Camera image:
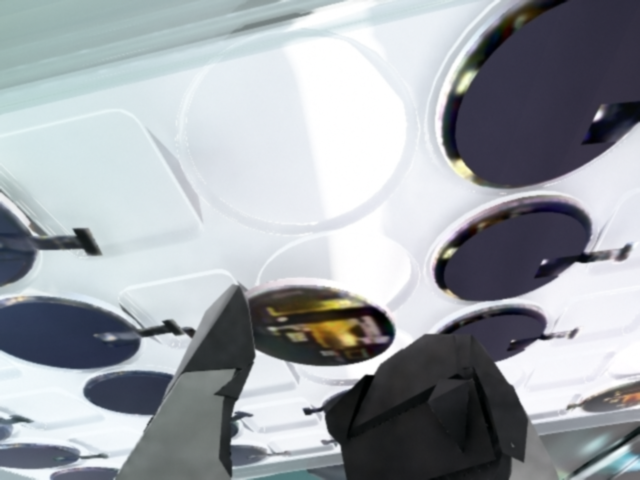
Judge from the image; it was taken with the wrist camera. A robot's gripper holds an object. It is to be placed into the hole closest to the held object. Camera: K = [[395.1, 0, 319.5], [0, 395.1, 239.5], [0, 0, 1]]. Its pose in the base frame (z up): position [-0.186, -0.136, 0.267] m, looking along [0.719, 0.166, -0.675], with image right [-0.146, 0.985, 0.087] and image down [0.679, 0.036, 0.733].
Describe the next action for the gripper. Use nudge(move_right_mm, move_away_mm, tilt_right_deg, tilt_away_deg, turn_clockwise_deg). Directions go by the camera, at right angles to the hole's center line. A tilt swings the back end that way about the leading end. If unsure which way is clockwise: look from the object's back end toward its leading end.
nudge(8.0, 1.3, 10, -1, 0)
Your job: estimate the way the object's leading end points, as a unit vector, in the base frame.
[-0.06, 0.16, -0.98]
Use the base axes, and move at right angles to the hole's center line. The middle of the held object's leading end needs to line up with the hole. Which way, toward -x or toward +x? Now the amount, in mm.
0.5 mm -x
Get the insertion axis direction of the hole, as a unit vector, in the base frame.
[0.00, 0.00, -1.00]
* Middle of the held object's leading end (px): (313, 323)
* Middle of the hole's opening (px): (337, 289)
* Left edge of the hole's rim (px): (257, 299)
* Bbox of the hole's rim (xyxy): [257, 236, 417, 330]
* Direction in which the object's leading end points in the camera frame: [0.08, -0.76, 0.65]
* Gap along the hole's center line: 11.4 mm
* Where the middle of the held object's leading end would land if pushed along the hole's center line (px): (310, 290)
